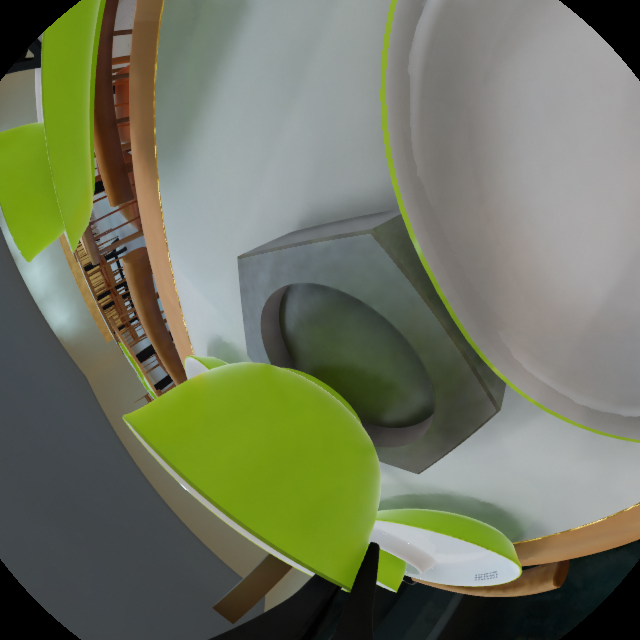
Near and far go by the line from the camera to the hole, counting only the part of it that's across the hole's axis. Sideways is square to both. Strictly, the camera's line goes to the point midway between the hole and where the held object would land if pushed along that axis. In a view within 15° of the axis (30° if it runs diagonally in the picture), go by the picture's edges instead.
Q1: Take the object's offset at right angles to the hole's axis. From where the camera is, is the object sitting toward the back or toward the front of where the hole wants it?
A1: back
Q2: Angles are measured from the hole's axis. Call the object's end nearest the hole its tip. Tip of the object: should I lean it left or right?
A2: Right.
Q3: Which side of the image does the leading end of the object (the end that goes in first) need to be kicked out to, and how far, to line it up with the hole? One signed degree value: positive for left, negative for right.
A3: -5°
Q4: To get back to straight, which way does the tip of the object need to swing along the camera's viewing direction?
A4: Toward the camera
